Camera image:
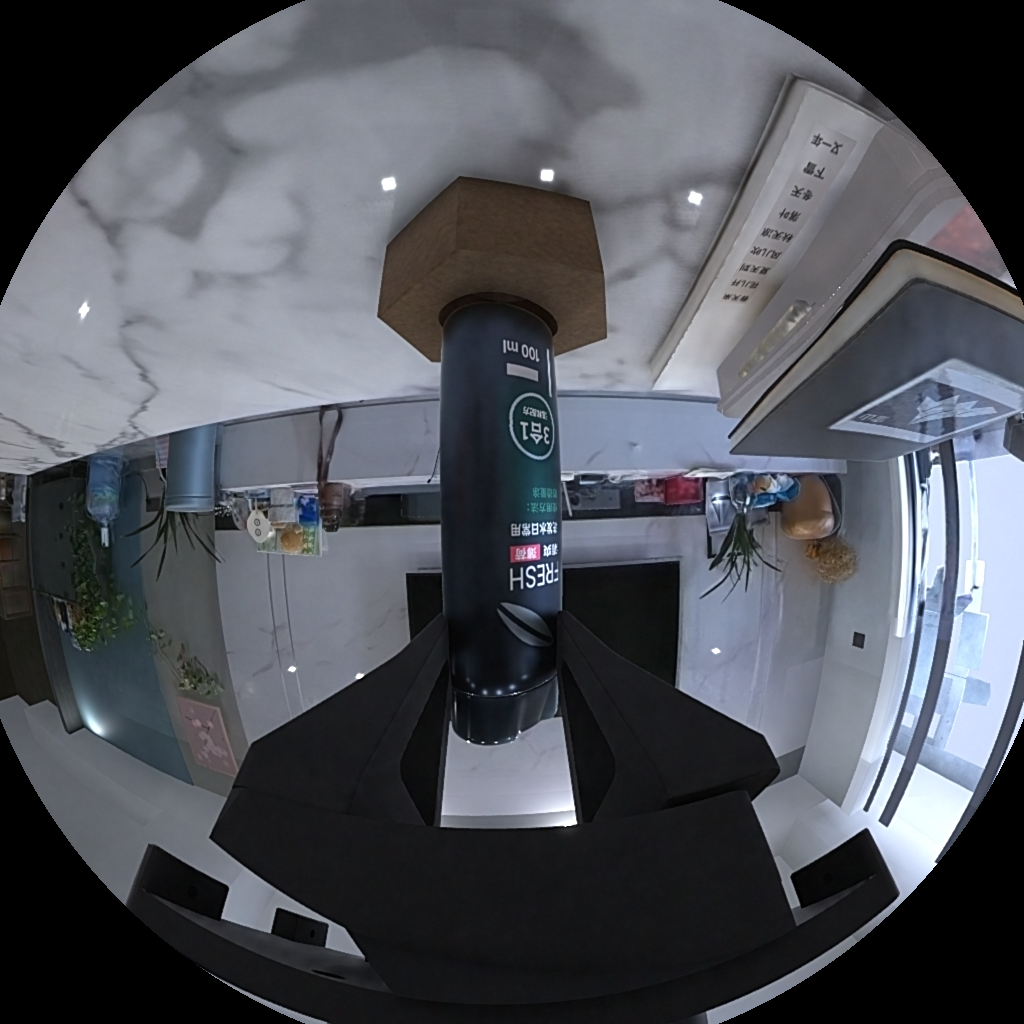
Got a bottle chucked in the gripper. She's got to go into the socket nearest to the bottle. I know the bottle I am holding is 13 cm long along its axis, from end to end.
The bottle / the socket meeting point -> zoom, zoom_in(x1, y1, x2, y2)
zoom_in(190, 160, 780, 750)
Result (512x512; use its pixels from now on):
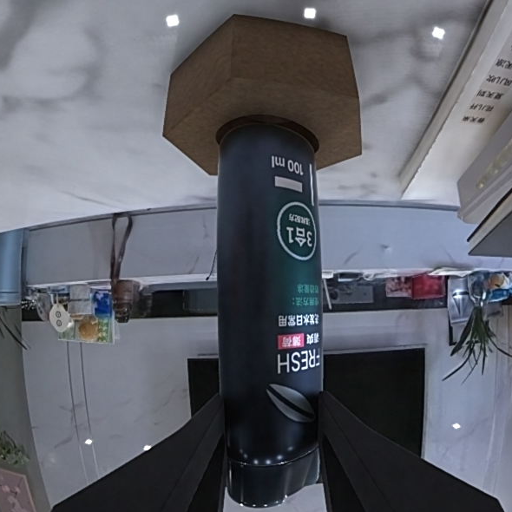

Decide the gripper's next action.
Shift the bottle 3.6 mm further from the camera. Then guide it straight in.

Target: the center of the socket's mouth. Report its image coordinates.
(269, 142)

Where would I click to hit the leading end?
(268, 141)

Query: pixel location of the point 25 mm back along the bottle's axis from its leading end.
(269, 203)

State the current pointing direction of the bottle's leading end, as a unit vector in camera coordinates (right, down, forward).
[-0.02, -1.00, 0.01]

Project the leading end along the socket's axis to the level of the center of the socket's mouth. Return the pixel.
(268, 137)

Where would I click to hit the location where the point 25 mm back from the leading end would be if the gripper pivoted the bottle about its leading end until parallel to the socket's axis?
(270, 202)
